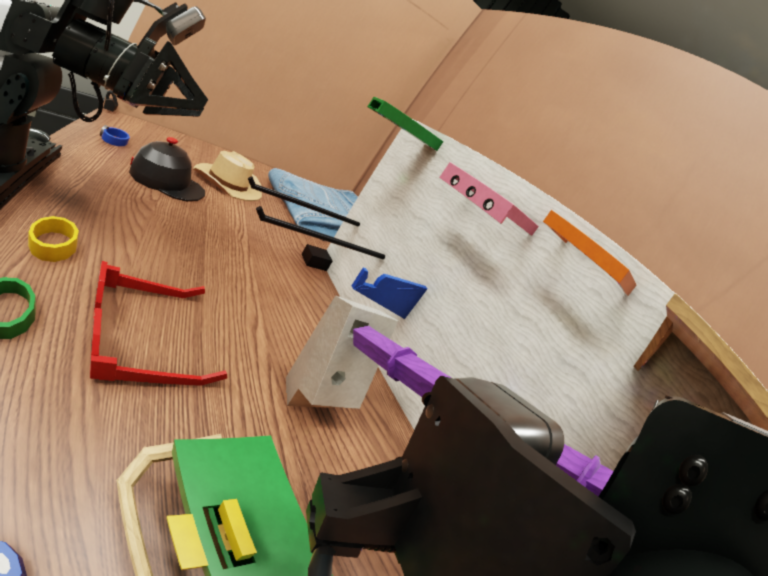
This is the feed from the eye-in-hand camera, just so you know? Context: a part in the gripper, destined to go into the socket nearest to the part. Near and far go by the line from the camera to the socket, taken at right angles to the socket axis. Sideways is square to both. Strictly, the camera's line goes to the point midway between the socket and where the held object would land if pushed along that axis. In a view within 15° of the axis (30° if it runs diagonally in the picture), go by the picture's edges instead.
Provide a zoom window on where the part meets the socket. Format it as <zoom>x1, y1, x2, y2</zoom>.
<zoom>320, 270, 420, 370</zoom>
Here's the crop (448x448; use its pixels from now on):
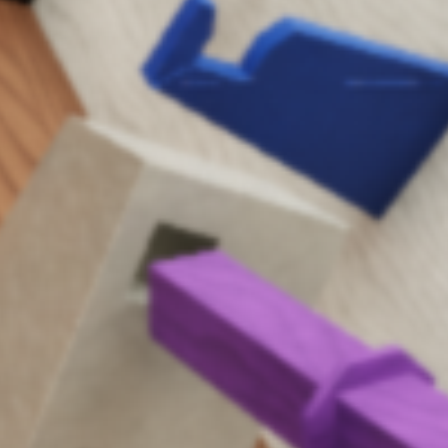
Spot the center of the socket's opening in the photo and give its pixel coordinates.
[173, 268]
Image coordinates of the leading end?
[183, 293]
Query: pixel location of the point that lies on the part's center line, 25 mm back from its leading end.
[260, 347]
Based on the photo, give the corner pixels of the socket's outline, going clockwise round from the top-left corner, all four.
[157, 221], [220, 239], [188, 314], [124, 298]
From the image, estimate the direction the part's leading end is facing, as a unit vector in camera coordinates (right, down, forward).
[-0.55, -0.24, 0.80]
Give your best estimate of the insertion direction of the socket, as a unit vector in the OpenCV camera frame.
[-0.59, -0.27, 0.76]
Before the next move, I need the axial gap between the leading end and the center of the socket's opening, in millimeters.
8.9 mm
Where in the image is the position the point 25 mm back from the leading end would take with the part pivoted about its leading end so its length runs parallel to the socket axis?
[267, 350]
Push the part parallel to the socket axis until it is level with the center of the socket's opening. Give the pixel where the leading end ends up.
[156, 274]
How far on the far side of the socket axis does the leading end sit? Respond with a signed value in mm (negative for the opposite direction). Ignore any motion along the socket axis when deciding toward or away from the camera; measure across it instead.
-2.4
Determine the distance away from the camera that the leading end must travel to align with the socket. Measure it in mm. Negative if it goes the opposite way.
+2.4
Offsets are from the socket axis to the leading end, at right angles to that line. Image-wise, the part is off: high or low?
Low
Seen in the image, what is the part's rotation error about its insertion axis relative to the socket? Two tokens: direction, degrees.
anticlockwise 26
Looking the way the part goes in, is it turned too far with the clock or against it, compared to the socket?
Against it
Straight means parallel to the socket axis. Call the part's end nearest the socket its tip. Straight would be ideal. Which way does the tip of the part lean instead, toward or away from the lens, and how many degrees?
Away from the lens, 4°
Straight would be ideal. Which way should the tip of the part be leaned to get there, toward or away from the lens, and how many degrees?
Toward the lens, 4°
